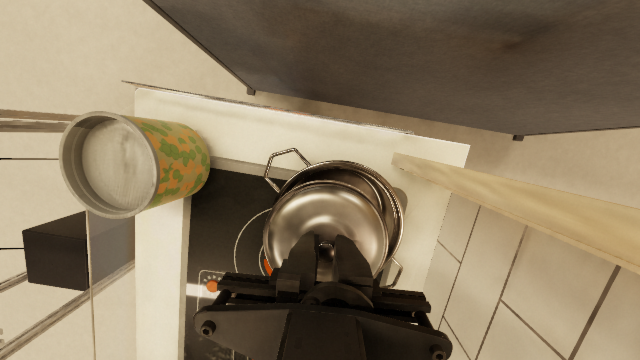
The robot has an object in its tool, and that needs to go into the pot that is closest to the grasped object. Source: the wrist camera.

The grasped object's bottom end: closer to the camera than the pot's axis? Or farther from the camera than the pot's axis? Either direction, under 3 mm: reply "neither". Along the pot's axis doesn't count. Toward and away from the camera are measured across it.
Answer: farther

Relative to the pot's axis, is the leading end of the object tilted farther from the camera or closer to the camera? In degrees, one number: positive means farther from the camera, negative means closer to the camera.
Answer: 4

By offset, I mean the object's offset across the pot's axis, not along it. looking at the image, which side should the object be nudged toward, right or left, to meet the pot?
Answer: right

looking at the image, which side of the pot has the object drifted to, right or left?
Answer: left
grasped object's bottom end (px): (325, 241)
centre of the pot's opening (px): (336, 227)
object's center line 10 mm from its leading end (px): (325, 247)
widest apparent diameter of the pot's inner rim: 126 px
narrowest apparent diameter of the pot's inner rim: 117 px
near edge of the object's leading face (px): (321, 179)
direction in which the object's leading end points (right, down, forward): [0.03, -0.14, 0.99]
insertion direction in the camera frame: [0.02, -0.20, 0.98]
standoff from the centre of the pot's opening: 5.8 mm
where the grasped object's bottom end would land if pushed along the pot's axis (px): (325, 237)
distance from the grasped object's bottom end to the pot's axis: 11.9 mm
